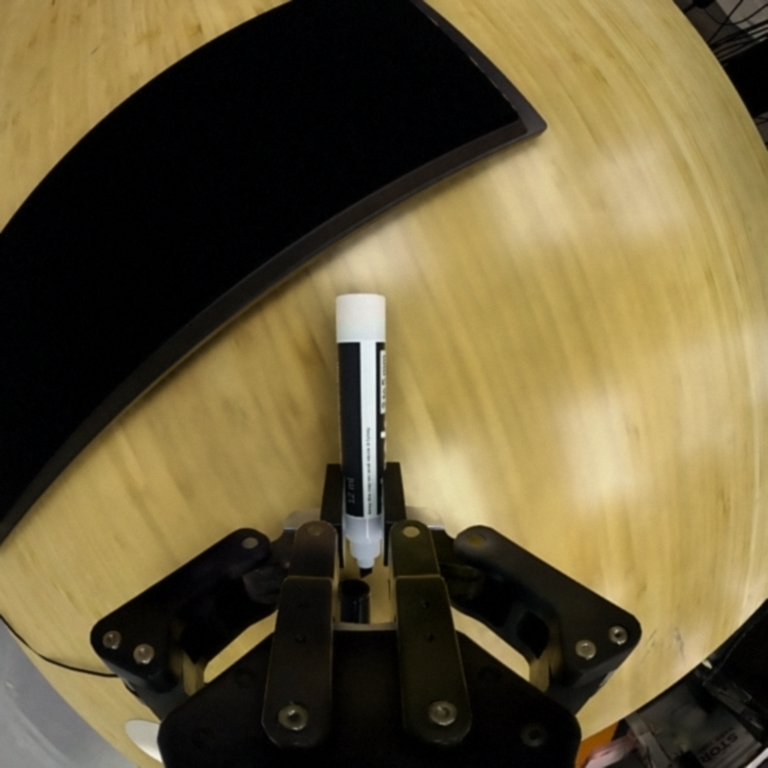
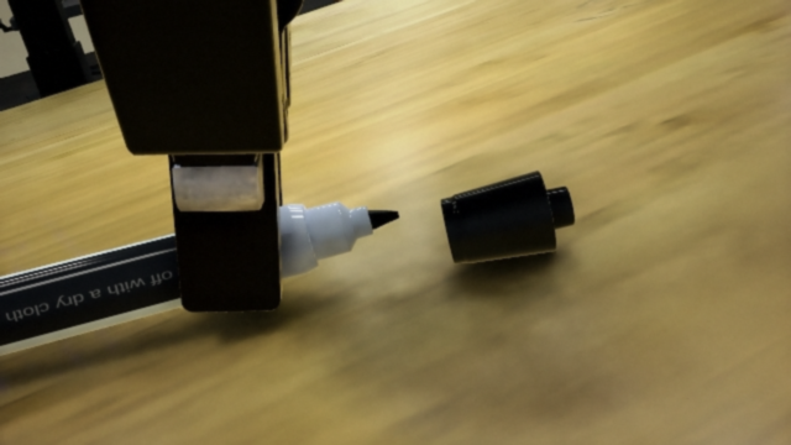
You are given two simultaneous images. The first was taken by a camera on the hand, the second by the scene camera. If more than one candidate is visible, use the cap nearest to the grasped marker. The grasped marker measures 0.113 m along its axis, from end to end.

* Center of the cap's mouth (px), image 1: [353, 587]
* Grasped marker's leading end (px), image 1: [364, 577]
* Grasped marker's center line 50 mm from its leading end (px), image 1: [360, 467]
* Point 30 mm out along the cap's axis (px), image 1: [356, 530]
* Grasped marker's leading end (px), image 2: [398, 213]
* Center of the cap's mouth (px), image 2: [447, 232]
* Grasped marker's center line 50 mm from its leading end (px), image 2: [188, 267]
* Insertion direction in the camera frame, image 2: [0.97, -0.21, -0.08]
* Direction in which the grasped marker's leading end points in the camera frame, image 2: [0.97, -0.25, -0.01]
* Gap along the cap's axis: 10.1 mm
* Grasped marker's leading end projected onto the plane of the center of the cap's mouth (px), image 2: [441, 204]
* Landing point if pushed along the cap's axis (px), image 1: [362, 595]

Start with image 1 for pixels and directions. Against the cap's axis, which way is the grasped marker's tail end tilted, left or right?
Left

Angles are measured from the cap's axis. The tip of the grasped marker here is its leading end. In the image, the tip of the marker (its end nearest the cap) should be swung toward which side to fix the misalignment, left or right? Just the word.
left

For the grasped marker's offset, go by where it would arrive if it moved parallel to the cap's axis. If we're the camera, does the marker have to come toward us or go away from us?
away from us

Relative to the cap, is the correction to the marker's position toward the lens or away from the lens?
Away from the lens

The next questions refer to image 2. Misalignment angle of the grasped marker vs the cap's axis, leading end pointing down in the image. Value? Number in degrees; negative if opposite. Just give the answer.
-2.3

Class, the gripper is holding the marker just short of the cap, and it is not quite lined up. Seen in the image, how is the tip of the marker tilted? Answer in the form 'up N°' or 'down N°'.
up 2.3°
